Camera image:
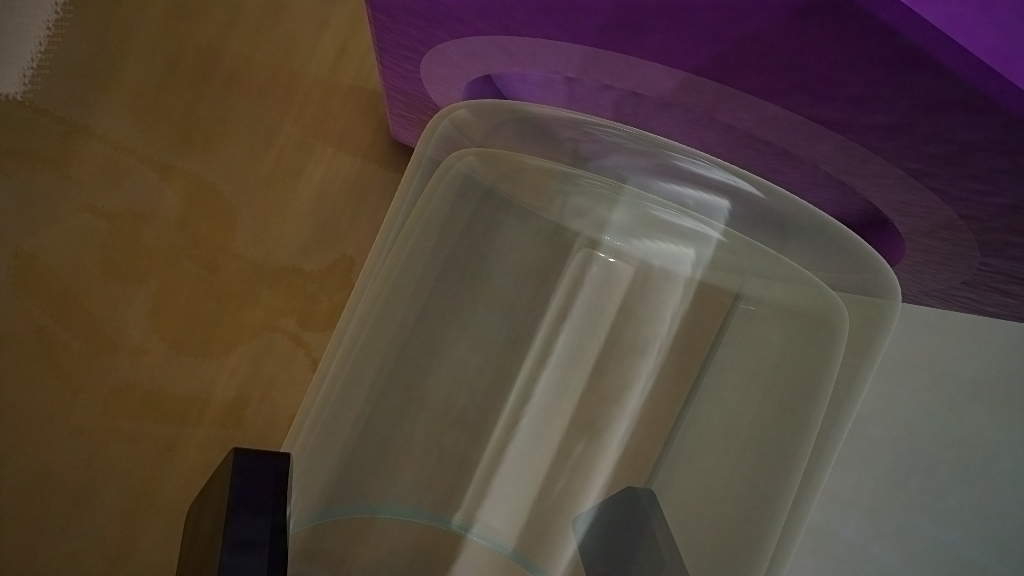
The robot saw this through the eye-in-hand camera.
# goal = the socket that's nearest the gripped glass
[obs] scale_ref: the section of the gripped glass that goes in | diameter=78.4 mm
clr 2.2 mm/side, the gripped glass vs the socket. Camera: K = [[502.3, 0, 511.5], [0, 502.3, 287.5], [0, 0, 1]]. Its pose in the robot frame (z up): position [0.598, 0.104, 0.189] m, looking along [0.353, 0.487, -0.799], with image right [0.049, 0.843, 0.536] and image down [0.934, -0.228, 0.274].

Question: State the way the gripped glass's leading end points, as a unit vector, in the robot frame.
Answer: [-0.85, 0.53, -0.01]
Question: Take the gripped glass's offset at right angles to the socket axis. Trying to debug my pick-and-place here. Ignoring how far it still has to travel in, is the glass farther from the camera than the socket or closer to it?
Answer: Closer
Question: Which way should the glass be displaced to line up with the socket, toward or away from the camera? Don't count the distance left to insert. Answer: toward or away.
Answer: away
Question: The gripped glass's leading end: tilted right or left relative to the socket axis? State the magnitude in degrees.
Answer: 0°
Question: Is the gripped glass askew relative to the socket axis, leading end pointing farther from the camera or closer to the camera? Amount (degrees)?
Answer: 0°
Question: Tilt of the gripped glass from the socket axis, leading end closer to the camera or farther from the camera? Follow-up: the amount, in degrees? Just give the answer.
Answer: 0°
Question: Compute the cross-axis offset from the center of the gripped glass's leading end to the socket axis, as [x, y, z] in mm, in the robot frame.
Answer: [4.8, 7.8, -8.0]
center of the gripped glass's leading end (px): (645, 203)
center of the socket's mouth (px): (654, 189)
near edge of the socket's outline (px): (691, 109)
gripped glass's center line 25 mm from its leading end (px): (587, 334)
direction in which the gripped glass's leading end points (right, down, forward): [0.40, -0.92, -0.04]
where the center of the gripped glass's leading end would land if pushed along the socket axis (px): (659, 172)
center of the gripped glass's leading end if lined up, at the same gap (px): (642, 216)
